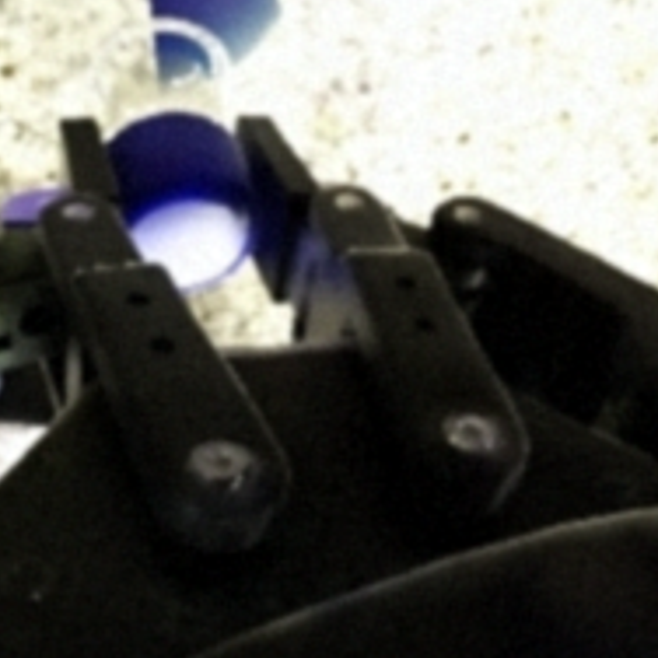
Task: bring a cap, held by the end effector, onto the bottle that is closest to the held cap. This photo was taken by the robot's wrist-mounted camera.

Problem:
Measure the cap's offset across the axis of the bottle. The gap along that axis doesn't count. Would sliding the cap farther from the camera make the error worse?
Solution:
No
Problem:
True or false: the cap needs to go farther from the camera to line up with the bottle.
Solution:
True
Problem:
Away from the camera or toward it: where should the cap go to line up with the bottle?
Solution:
Away from it
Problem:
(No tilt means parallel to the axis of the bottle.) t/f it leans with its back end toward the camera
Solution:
true
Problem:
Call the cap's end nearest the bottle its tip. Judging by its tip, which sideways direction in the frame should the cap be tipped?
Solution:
Right
